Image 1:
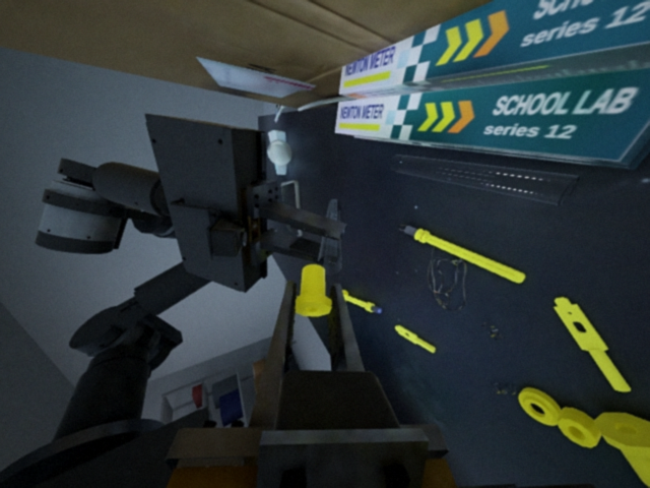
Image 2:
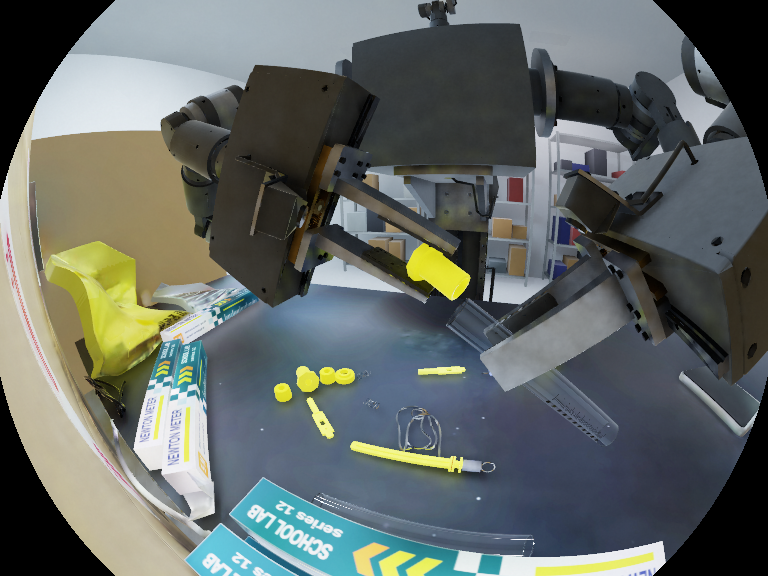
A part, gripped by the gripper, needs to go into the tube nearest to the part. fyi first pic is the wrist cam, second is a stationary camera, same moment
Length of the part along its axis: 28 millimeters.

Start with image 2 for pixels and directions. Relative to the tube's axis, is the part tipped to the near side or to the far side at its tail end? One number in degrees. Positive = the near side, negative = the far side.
-22

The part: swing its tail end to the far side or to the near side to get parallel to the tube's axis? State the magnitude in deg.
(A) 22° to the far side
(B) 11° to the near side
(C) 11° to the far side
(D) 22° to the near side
D

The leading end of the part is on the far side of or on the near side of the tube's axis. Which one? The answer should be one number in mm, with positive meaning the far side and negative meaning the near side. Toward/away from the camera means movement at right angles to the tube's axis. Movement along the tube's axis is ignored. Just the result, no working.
-3

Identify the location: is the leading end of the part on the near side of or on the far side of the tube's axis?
Near side

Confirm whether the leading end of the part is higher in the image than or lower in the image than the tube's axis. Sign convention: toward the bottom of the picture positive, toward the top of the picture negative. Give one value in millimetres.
-11

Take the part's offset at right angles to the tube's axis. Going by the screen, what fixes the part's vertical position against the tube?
Bring it lower
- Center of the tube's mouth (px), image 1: (329, 266)
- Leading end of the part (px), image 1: (313, 270)
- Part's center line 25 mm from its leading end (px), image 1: (312, 304)
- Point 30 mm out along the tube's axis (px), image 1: (327, 295)
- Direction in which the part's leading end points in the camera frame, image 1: [0.00, -0.77, 0.64]
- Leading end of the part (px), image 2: (460, 288)
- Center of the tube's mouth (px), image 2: (456, 311)
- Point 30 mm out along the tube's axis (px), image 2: (411, 277)
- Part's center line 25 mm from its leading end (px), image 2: (426, 261)
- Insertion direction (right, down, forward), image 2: [0.79, 0.60, -0.14]
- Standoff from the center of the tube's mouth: 6 mm
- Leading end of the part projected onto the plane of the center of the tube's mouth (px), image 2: (470, 295)
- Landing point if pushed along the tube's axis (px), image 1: (314, 265)
